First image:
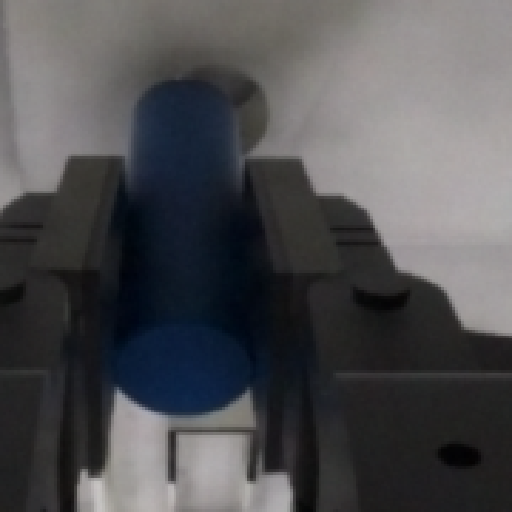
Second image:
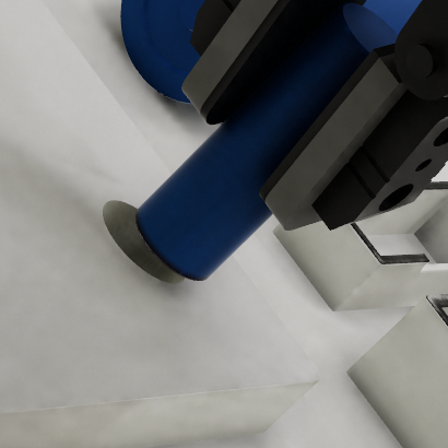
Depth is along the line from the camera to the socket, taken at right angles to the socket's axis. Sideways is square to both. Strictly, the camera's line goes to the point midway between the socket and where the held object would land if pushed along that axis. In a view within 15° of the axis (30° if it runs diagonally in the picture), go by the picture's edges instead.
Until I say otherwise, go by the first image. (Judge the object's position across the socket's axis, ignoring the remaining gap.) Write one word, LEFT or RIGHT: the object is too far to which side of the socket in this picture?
LEFT
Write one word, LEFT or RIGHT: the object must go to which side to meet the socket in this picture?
RIGHT
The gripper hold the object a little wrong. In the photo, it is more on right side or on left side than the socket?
Left side
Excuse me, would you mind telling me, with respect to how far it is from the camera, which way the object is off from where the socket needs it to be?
Too near the camera
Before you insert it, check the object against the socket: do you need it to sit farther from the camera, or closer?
Farther
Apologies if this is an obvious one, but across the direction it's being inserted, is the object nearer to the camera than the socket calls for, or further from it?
nearer
